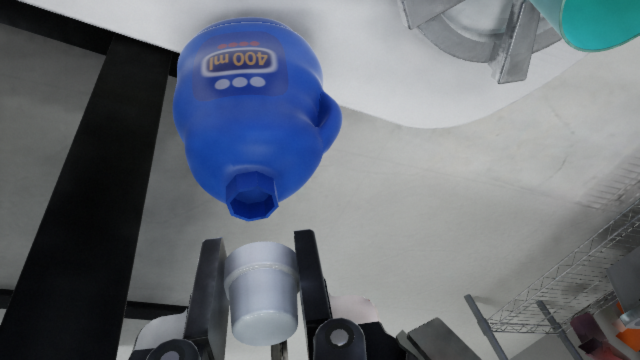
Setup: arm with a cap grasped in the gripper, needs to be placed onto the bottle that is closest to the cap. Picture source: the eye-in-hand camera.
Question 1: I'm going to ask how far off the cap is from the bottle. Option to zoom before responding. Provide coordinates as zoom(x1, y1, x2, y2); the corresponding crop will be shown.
zoom(130, 110, 380, 360)
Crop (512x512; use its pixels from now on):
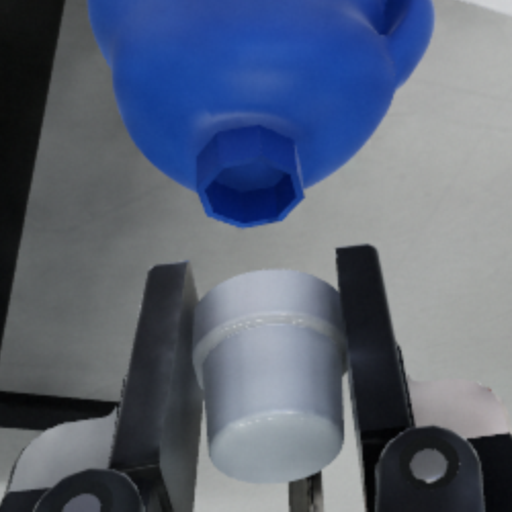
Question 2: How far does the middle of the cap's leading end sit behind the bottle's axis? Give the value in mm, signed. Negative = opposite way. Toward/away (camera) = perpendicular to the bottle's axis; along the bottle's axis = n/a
+0.1
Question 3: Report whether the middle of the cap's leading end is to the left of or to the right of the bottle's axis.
right
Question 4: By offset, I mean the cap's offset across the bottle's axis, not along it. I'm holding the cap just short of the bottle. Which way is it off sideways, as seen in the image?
Right.
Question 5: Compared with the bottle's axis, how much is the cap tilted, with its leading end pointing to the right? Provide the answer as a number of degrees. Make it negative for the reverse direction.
0
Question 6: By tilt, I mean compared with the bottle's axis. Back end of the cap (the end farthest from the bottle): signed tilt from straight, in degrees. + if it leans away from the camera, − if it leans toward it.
-4°
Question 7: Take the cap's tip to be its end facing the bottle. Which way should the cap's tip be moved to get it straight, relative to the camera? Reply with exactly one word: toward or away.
toward
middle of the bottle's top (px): (250, 194)
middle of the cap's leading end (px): (270, 318)
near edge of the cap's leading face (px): (267, 267)
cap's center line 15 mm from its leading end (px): (275, 398)
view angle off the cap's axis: 52°
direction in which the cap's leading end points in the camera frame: [-0.15, -0.65, 0.75]
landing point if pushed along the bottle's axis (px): (263, 193)
